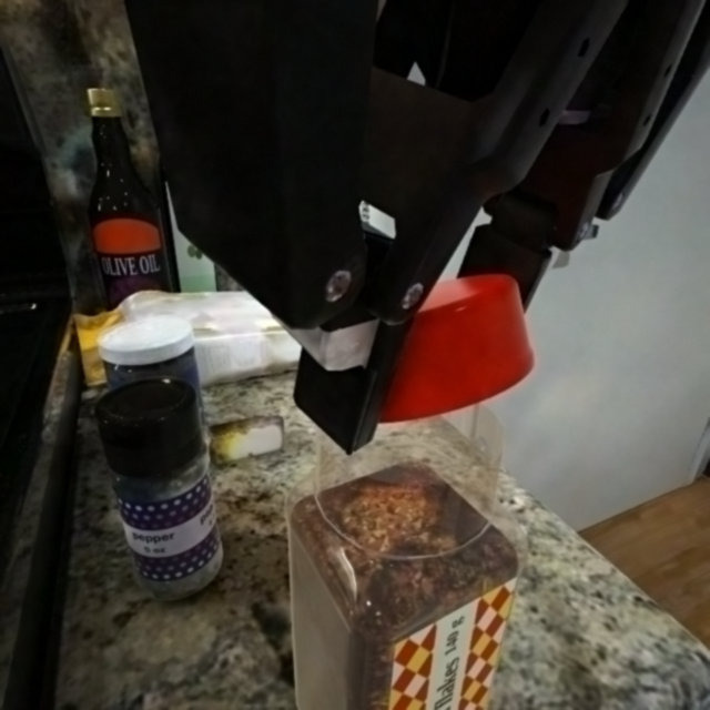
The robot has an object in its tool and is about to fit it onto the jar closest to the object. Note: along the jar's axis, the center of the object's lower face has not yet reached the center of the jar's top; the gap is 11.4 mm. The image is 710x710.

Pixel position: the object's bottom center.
(423, 379)

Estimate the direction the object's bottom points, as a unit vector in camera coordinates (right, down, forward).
[0.26, 0.94, 0.21]

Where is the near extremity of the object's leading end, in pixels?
(415, 420)

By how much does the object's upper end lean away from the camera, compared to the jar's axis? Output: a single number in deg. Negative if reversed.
+10

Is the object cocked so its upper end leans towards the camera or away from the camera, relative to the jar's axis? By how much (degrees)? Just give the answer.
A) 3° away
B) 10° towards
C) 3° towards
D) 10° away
D

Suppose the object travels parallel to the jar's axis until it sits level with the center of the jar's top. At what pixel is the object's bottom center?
(420, 415)

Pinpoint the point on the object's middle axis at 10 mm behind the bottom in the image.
(415, 343)

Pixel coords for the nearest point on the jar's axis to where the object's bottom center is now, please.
(410, 385)

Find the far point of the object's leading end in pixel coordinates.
(429, 352)

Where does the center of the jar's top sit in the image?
(408, 422)

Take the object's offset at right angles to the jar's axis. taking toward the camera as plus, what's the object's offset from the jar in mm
-4.4 mm

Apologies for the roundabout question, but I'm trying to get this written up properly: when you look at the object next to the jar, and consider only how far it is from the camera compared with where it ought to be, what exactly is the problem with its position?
It's too far from the camera
